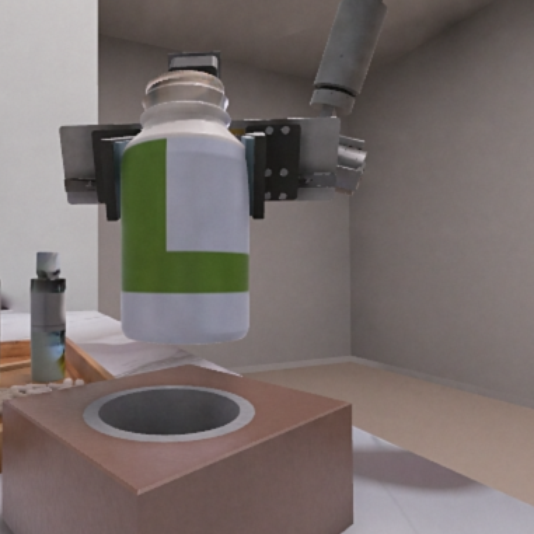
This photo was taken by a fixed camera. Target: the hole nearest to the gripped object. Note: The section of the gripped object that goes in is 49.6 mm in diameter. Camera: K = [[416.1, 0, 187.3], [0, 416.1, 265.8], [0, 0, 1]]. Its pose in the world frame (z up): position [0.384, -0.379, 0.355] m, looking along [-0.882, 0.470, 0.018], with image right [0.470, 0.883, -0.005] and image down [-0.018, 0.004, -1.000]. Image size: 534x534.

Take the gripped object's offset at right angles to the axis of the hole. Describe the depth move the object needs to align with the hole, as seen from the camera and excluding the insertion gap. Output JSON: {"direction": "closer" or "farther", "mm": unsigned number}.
{"direction": "closer", "mm": 7.9}
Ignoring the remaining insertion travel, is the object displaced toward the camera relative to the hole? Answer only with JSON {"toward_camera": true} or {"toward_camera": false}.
{"toward_camera": false}
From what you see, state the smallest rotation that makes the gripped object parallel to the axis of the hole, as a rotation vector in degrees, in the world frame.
[1, 0, 0]
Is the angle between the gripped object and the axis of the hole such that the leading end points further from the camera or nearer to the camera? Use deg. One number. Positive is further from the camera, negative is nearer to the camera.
0
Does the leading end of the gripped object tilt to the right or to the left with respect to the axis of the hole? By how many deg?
0°
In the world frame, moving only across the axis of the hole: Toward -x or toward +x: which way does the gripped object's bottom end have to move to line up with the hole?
+x
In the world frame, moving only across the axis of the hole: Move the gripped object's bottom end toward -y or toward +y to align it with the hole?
-y
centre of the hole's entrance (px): [169, 408]
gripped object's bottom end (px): [185, 335]
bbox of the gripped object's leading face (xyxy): [123, 327, 246, 345]
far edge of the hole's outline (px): [170, 388]
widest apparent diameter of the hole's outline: 142 px
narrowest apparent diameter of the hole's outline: 46 px
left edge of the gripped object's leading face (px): [123, 335]
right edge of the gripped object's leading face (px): [246, 335]
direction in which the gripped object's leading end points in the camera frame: [0.00, 1.00, -0.03]
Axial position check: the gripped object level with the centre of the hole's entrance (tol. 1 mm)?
no
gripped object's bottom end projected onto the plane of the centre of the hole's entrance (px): [185, 401]
